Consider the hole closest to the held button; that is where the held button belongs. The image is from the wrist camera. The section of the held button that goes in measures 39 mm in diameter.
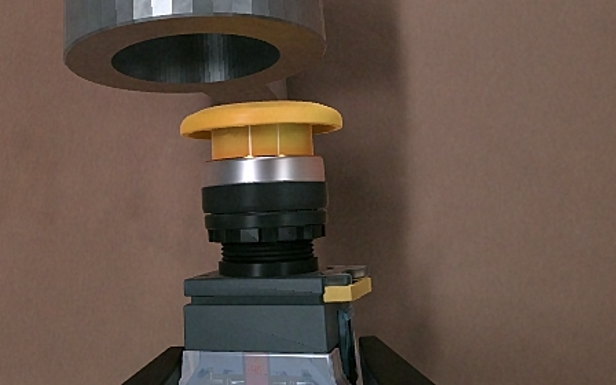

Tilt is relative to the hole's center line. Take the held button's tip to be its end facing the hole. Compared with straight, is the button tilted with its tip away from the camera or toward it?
It's tilted with its tip toward the camera.
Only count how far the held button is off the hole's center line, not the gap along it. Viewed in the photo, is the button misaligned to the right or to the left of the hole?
Right
